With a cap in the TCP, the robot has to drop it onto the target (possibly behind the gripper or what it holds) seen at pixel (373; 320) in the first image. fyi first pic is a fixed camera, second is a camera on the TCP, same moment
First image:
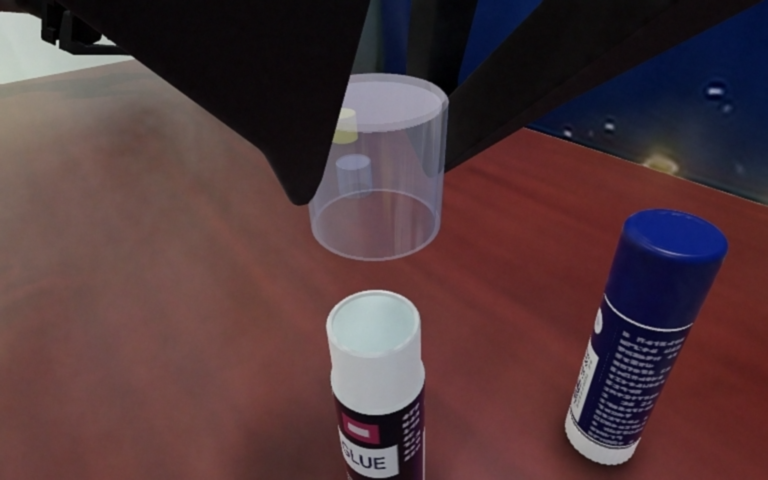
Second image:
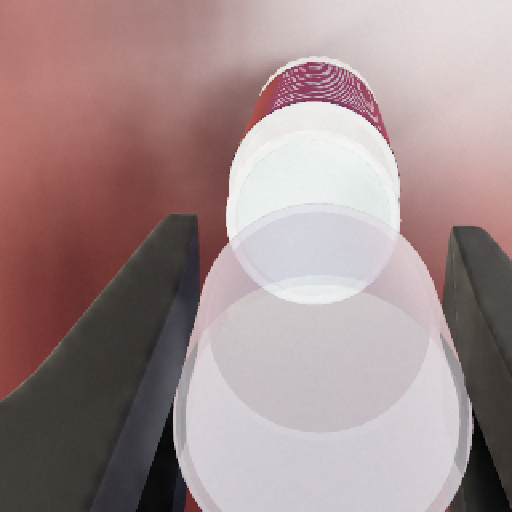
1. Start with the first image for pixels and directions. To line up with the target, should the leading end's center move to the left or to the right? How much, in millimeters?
2 mm left
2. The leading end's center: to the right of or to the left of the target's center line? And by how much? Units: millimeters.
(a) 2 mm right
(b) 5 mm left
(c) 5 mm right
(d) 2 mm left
a
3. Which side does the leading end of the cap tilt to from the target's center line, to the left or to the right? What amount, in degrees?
2° left
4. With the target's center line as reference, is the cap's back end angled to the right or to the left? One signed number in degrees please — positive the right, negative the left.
2
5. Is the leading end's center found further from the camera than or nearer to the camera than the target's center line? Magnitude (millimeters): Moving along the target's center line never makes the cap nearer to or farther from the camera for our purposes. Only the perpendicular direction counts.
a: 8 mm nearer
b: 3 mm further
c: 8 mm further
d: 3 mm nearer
d
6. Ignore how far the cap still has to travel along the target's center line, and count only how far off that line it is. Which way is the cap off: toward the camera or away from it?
Toward the camera, 3 mm.
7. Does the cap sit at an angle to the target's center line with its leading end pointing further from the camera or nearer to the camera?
further
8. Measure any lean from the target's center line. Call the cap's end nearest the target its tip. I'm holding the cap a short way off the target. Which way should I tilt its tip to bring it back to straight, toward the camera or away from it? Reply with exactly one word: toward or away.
toward
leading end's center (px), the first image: (375, 221)
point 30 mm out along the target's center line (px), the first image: (364, 212)
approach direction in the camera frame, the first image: [0.05, 0.82, 0.57]
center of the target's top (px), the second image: (312, 217)
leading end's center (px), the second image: (319, 322)
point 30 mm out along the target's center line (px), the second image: (310, 284)
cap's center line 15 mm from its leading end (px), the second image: (320, 380)
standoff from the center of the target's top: 30 mm
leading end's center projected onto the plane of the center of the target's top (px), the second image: (320, 248)
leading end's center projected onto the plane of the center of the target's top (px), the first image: (383, 329)
